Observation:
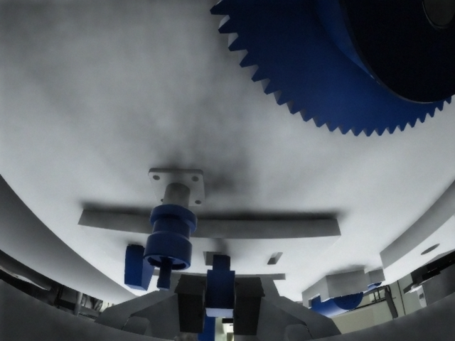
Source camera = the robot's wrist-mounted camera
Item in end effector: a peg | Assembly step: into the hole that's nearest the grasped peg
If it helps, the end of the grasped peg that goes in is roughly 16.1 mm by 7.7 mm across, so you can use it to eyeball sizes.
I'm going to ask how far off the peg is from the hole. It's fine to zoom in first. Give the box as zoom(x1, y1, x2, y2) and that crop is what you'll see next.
zoom(150, 230, 260, 340)
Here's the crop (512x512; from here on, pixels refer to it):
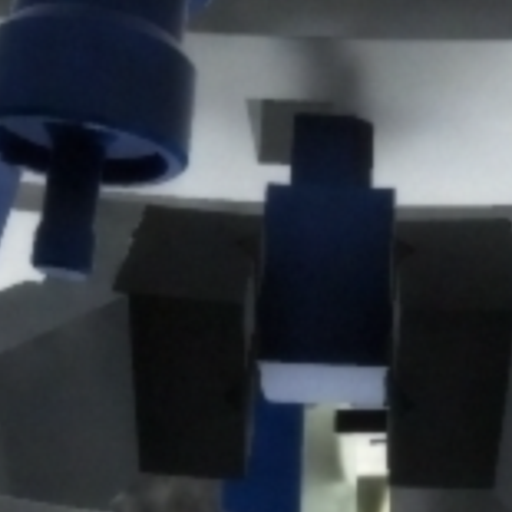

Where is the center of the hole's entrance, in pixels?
(303, 136)

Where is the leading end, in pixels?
(334, 147)

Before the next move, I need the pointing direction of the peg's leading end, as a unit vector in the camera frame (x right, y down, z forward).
[0.03, -0.67, 0.74]

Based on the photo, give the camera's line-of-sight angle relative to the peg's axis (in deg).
66°

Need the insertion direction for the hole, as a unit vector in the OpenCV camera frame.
[0.02, -0.73, 0.68]

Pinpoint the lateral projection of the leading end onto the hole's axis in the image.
(302, 146)

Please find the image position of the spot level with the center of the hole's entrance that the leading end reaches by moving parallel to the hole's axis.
(334, 137)

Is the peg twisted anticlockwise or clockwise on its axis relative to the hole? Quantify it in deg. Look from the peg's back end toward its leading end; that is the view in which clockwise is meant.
0°

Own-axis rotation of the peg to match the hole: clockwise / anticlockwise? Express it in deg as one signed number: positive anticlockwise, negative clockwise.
0

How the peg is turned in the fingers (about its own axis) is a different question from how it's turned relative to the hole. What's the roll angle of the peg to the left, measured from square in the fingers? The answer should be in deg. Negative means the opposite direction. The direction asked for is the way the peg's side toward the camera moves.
0

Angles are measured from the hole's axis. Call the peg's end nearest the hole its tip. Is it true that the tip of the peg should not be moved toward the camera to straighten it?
No

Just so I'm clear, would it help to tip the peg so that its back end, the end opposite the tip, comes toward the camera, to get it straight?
No

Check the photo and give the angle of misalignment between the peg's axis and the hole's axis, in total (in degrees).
4°
